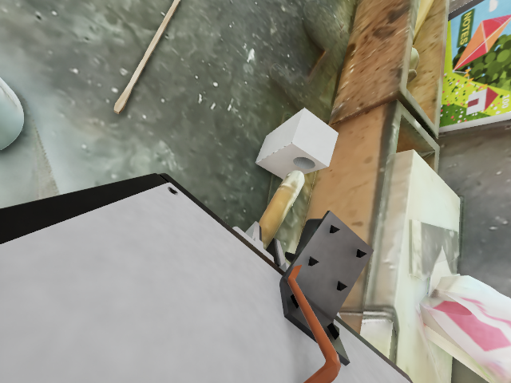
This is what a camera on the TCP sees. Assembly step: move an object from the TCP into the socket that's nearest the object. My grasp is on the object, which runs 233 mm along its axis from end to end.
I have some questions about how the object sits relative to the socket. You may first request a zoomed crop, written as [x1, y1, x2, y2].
[240, 140, 370, 270]
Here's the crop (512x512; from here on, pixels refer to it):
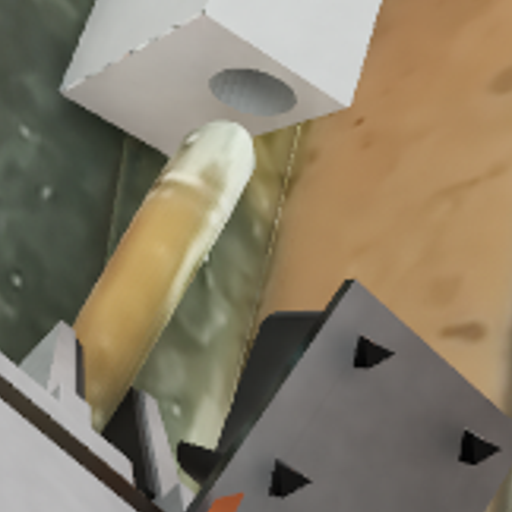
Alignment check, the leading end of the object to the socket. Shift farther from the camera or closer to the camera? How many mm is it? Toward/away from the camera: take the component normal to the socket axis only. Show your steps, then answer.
Leading end at (230, 133), socket at (252, 92)
Gap along the axis ≈ 16.7 mm
Pushed straight in, it lands at (249, 75)
Its miss has a component of 15.8 px closer to the camera
Scale that way ≈ 1.9 px/mm
Offset = 15.8 / 1.9 = 8.3 mm
Answer: Farther, 8.3 mm
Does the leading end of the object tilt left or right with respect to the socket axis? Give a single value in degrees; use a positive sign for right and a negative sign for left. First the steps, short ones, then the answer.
Leading end at (230, 133)
50 mm back along its center line: (133, 303)
If it were straight, that would be at (167, 321)
The difference has a component of 37.5 px left
At about 4.41 px/mm, that's 37.5 / 4.41 = 8.5 mm
Its tail end leans asin(8.5 / 50) = 10° that way, so its leading end points right
Answer: 10
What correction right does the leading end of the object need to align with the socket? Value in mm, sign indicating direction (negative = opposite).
1.9
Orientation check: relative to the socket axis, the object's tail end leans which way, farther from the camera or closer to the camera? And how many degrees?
Closer, 2 deg
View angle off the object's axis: 63 deg
